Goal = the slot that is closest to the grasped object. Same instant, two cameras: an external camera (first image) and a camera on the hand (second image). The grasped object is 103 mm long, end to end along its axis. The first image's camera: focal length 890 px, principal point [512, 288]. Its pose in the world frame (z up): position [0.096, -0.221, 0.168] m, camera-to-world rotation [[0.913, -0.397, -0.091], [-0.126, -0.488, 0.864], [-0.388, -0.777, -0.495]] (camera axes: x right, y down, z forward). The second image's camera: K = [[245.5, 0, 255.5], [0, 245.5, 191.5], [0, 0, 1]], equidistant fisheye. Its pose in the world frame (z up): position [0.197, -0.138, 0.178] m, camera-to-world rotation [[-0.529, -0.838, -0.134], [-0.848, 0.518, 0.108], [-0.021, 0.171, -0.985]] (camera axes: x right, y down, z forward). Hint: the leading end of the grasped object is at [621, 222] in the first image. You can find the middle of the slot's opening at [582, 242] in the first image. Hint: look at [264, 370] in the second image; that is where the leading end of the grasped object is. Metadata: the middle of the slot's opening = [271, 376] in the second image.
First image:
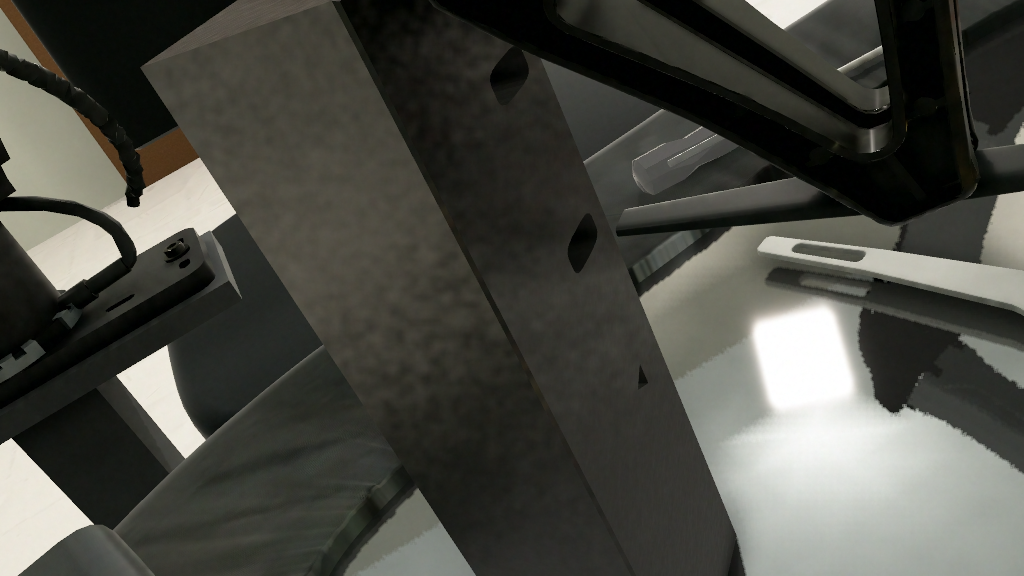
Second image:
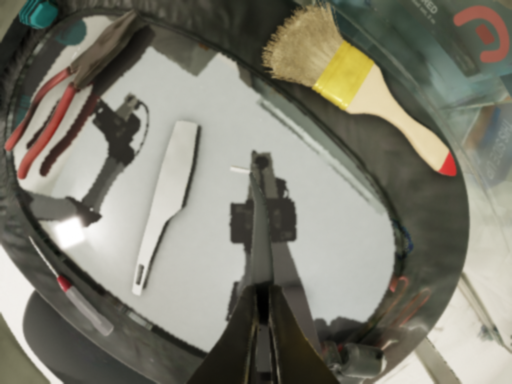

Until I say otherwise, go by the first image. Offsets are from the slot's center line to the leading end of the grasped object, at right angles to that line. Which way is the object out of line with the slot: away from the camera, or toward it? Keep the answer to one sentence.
It is out of line away from the camera.
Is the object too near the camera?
No
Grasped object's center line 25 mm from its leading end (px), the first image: [763, 202]
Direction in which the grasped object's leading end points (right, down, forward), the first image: [-0.86, 0.09, 0.51]
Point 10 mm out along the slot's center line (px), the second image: [272, 365]
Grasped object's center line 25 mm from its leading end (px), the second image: [263, 338]
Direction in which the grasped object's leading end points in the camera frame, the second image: [0.03, 0.99, 0.16]
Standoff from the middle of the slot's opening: 6.4 mm
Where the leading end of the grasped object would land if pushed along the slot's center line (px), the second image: [264, 377]
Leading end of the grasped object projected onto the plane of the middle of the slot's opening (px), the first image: [589, 227]
